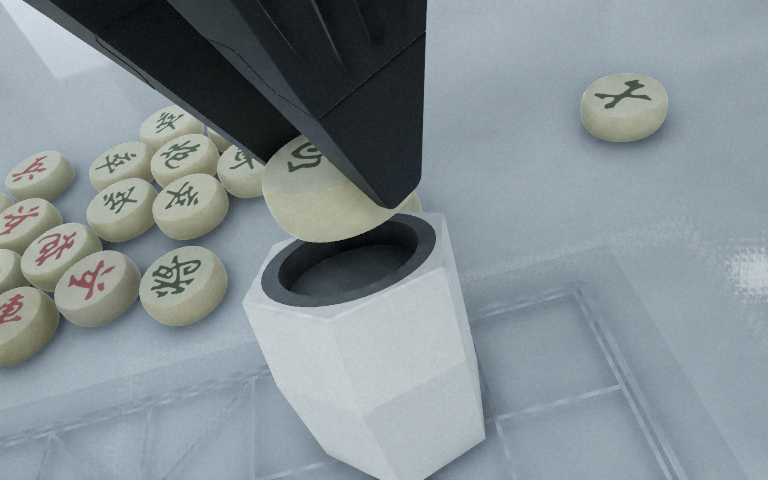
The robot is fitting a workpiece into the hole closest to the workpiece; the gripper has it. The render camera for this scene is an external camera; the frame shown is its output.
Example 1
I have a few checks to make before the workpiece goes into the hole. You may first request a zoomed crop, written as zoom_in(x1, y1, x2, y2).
zoom_in(240, 100, 600, 460)
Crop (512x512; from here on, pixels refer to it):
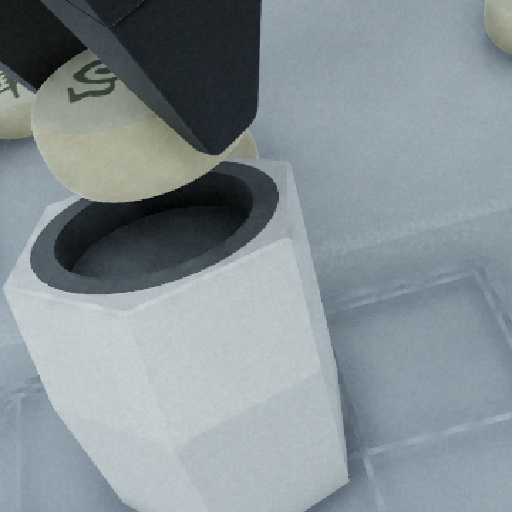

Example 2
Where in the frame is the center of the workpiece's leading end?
(153, 139)

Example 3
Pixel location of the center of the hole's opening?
(153, 219)

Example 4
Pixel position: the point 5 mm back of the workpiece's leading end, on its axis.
(144, 115)

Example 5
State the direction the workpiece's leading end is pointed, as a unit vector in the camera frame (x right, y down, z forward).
[0.29, 0.76, 0.58]

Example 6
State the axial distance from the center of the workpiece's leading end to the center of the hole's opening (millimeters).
16.4

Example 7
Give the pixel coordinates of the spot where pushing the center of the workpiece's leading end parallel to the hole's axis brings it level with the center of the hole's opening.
(178, 220)

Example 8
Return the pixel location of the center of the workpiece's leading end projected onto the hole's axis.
(128, 140)

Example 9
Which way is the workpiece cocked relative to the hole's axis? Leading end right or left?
right

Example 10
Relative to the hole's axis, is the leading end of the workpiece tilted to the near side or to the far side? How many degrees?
9° to the far side

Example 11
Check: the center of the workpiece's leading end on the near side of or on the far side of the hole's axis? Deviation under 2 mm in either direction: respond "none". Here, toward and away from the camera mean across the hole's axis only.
near side
